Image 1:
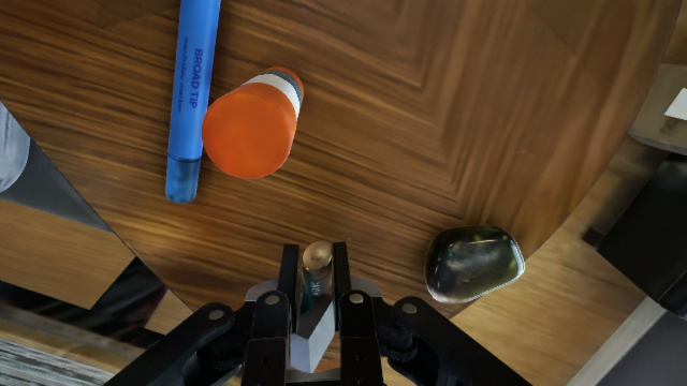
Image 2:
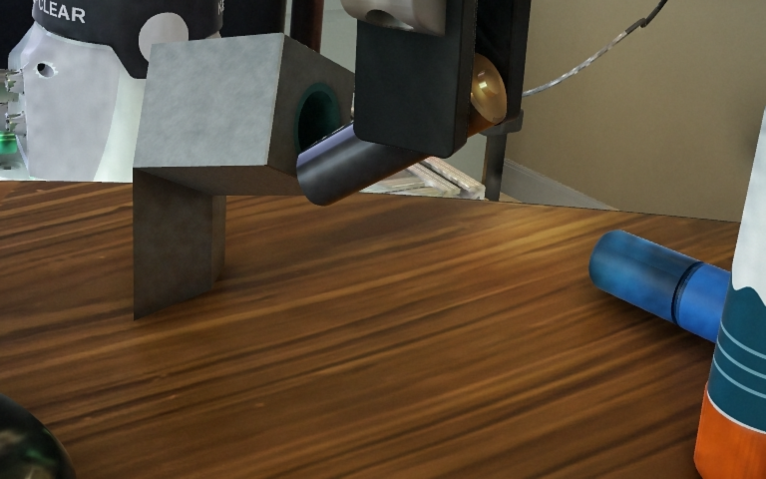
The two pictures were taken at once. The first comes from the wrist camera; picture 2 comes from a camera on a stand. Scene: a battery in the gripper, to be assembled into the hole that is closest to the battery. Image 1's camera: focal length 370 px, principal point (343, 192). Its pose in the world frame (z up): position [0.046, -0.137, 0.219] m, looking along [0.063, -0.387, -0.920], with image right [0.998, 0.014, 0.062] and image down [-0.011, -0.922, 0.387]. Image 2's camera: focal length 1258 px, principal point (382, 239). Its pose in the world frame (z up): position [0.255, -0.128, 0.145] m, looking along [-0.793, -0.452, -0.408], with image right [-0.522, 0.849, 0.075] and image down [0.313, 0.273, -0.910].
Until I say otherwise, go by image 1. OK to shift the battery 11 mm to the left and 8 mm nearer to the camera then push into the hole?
Not yet. Tilt the battery's tail end 22.8° further from the camera, pivoting on its leading end. Then make that move, and guide it straight in.
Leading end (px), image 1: (317, 284)
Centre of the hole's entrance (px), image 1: (298, 304)
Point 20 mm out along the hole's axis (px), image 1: (296, 281)
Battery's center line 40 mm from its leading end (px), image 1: (316, 261)
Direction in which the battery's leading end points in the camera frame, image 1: [-0.05, 0.48, 0.87]
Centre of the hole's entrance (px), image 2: (317, 125)
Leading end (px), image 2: (315, 177)
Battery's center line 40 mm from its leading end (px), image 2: (454, 100)
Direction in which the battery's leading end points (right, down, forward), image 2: [-0.71, 0.35, 0.61]
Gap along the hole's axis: 5 mm
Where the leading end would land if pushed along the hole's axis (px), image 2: (296, 177)
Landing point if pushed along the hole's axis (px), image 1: (317, 290)
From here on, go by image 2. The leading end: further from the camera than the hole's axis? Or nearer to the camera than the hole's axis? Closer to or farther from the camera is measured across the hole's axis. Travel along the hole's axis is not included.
Nearer
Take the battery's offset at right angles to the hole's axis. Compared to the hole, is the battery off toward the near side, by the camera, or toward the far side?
Toward the near side, 8 mm.
